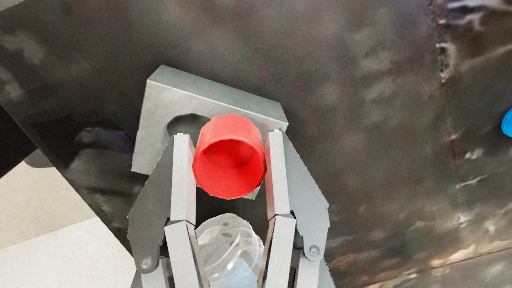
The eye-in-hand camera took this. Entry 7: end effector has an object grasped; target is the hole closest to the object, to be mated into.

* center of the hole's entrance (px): (193, 142)
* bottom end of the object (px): (230, 143)
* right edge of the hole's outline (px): (224, 147)
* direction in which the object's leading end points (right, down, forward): [-0.08, -0.43, 0.90]
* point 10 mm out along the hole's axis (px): (190, 151)
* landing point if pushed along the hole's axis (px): (230, 137)
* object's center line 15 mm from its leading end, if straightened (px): (229, 156)
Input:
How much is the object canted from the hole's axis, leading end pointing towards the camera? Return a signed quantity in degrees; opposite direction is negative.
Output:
-3
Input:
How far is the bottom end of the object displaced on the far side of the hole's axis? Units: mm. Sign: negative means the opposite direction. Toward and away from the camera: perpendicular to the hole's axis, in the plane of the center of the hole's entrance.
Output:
-7.2
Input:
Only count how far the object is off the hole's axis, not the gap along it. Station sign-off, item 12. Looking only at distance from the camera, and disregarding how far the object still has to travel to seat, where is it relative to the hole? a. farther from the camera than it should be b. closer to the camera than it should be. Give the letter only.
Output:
b
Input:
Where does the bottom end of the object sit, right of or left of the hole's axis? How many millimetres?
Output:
20.9 mm right
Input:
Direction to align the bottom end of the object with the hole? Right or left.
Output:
left
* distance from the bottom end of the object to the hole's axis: 22.1 mm
